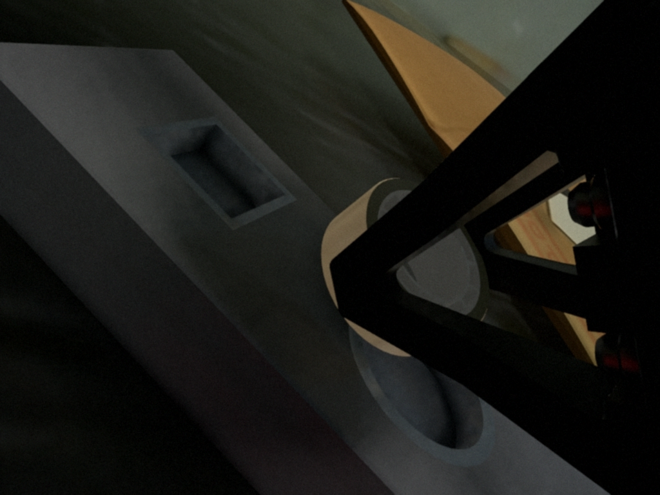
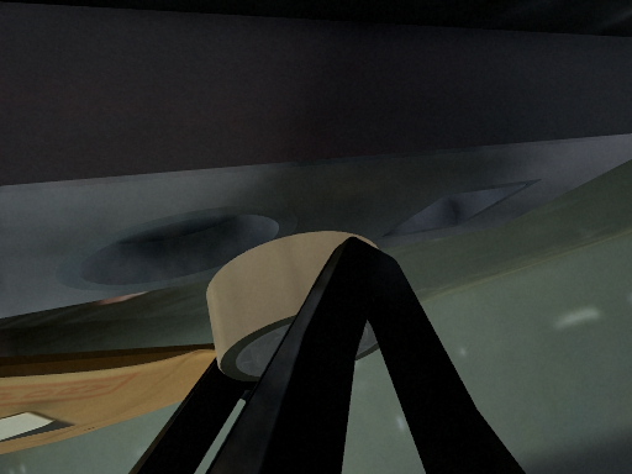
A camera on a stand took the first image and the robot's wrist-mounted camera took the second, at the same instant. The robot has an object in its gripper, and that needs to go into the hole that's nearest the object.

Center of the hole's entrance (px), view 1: (424, 372)
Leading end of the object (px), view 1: (384, 279)
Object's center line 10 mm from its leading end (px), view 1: (411, 263)
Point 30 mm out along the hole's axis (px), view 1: (509, 306)
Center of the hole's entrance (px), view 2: (183, 252)
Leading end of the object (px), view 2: (295, 279)
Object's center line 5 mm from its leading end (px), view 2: (300, 298)
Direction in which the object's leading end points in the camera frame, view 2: [-0.24, -0.84, 0.49]
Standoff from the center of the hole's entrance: 10.3 mm
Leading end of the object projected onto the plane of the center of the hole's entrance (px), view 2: (283, 239)
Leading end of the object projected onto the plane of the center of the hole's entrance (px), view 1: (360, 303)
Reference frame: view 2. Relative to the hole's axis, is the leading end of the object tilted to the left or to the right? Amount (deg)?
2.7 deg right
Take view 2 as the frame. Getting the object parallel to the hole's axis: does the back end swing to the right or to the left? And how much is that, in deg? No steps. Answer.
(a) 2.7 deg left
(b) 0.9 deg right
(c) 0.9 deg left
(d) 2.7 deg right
d
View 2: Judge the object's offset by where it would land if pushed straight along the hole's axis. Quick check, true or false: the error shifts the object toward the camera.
False
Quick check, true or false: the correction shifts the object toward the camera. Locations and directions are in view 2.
True
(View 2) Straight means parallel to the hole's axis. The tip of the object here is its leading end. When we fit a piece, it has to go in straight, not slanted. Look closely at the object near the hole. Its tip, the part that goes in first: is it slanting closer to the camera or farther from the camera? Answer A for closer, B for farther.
B
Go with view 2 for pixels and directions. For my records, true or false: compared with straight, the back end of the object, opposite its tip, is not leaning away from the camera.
True
